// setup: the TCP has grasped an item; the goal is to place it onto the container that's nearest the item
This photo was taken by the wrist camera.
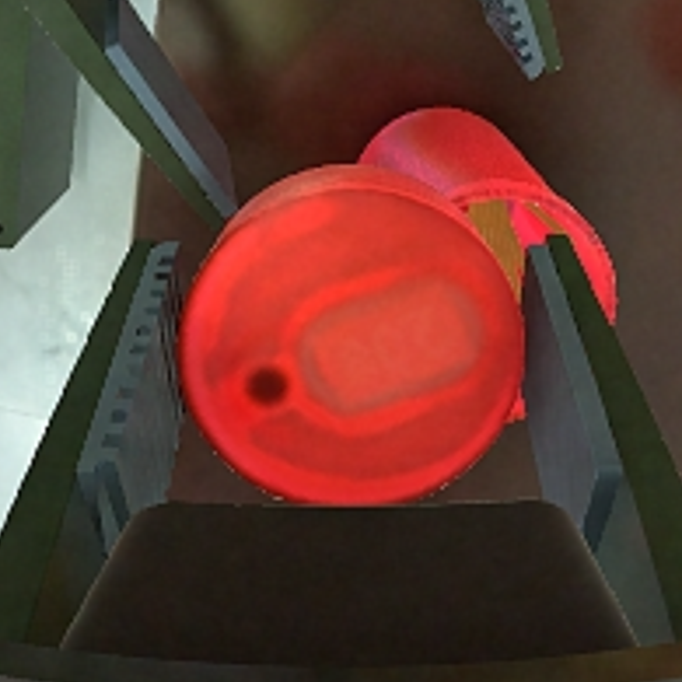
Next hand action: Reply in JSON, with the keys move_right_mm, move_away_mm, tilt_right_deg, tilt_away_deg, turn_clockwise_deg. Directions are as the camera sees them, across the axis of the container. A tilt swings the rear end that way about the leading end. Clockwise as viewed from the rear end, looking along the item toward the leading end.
{"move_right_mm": 23.9, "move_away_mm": 11.4, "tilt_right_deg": -1, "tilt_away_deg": 9, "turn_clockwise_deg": 0}
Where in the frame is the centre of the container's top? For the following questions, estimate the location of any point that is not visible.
(492,316)
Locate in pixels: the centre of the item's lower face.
(350,316)
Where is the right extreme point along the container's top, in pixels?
(616,280)
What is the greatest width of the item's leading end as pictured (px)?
303 px
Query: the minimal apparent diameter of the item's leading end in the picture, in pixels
287 px
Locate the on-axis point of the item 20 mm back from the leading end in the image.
(350,356)
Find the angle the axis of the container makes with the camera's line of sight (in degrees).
28°
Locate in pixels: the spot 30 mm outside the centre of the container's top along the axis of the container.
(528,402)
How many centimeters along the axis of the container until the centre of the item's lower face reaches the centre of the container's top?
0.85 cm
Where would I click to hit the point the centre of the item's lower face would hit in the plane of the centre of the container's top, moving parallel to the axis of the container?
(349,295)
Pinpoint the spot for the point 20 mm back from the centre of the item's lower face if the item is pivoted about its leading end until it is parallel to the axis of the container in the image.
(354,375)
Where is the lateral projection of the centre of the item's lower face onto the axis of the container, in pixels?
(501,337)
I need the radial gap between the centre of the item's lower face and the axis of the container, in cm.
2.65 cm
